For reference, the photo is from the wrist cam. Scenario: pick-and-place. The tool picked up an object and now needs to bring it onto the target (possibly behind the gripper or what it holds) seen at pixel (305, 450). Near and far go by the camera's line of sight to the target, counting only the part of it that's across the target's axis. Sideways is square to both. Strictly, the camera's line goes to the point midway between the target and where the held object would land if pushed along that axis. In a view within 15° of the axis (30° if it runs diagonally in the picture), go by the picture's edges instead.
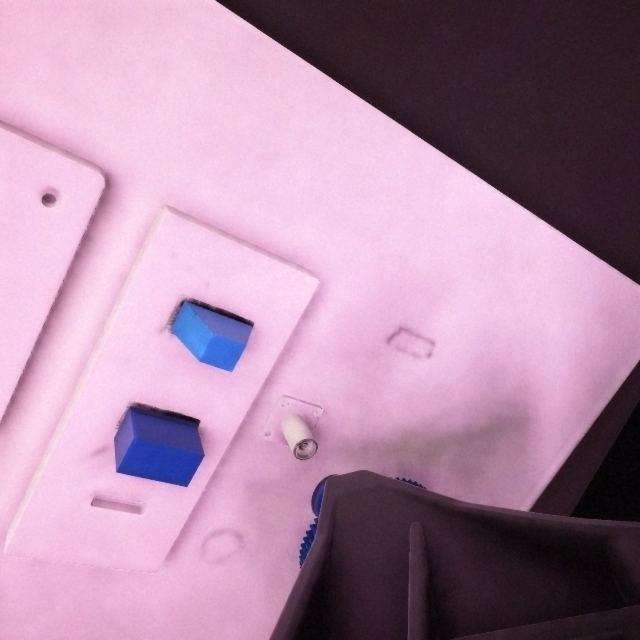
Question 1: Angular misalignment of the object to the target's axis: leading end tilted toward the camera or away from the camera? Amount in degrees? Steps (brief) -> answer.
Leading end at (329, 496)
10 mm back along its center line: (350, 510)
If it were straight, that would be at (342, 521)
The difference has a component of 3.5 px toward the camera
At about 2.46 px/mm, that's 3.5 / 2.46 = 1.4 mm
Its rear end leans asin(1.4 / 10) = 8° that way, so its leading end points away from the camera
Answer: Away, 8°
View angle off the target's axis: 42°
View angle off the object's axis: 43°
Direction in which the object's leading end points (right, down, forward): [-0.57, -0.12, 0.81]
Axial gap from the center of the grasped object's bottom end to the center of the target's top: 21.7 mm
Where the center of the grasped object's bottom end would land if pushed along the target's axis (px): (306, 451)
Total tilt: 22°
